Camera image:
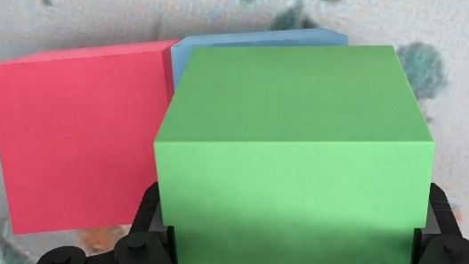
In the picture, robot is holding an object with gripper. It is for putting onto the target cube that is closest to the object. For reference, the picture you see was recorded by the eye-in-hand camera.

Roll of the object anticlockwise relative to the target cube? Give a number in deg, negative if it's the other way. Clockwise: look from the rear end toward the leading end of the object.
-2.1
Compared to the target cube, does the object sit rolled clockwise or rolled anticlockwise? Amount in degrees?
clockwise, 2.1°
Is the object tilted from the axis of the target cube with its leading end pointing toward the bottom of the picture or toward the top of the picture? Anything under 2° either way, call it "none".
up
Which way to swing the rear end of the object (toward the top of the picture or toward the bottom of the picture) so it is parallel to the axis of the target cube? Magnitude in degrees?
up, 15.8°
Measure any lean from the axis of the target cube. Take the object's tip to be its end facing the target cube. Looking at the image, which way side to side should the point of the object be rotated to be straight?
Left
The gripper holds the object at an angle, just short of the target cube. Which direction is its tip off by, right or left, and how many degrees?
Right, 3.9 degrees
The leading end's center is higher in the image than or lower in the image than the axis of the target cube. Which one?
higher
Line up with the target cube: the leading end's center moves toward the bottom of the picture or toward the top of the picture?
down
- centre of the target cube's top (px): (264, 127)
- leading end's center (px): (292, 132)
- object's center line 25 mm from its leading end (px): (292, 166)
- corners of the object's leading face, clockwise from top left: (193, 46), (393, 44), (380, 208), (206, 207)
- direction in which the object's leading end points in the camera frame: [0.05, -0.45, 0.89]
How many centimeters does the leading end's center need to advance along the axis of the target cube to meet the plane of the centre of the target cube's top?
Hard to tell when looking along the axis: about 0.00 to 2.40 cm. A side view would settle it.
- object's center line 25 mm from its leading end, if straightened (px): (298, 148)
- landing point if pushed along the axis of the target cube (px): (290, 125)
